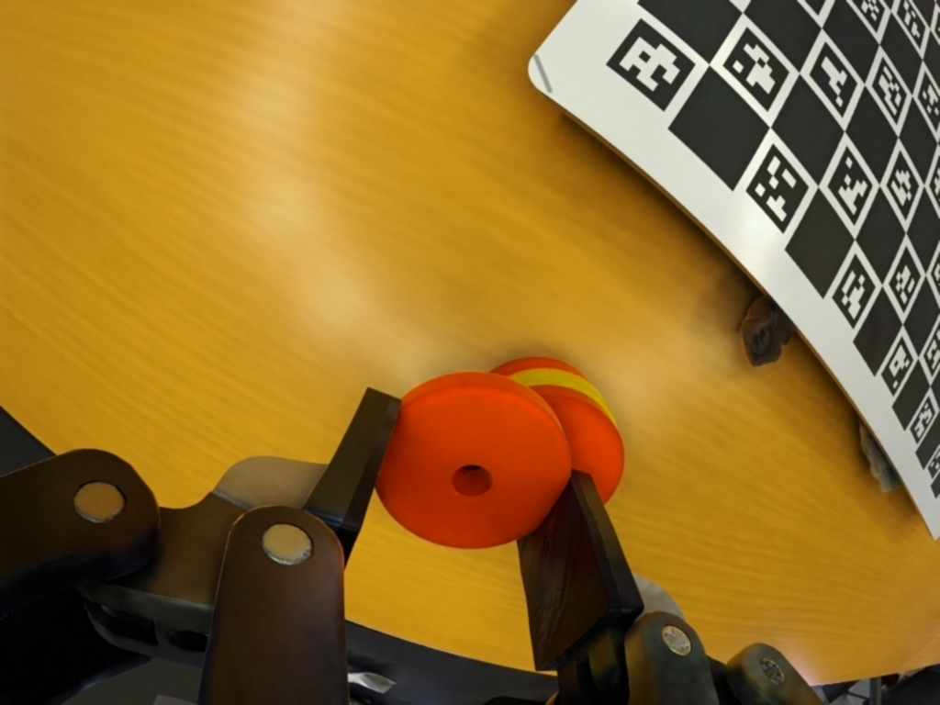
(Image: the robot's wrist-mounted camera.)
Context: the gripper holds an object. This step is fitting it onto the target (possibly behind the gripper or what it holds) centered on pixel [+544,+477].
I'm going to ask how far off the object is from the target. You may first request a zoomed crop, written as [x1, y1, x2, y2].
[200, 165, 740, 705]
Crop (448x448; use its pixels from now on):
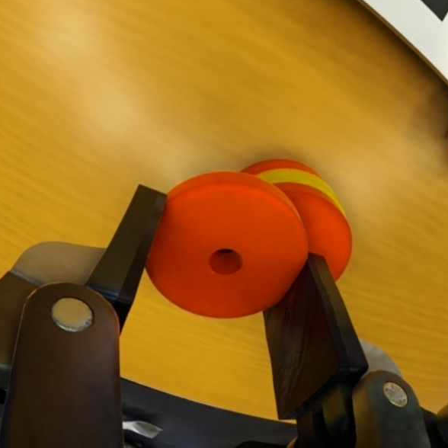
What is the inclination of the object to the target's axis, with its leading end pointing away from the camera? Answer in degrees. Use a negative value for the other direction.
1
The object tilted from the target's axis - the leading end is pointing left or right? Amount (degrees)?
0°
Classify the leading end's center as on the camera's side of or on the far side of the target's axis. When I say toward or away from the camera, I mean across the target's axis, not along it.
camera's side
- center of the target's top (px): (285, 259)
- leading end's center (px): (224, 240)
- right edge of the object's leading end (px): (301, 228)
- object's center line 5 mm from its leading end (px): (225, 252)
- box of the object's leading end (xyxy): [148, 169, 301, 297]
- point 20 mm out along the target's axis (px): (298, 311)
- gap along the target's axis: 0.27 cm
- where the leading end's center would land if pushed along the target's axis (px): (224, 234)
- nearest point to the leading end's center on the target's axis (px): (287, 265)
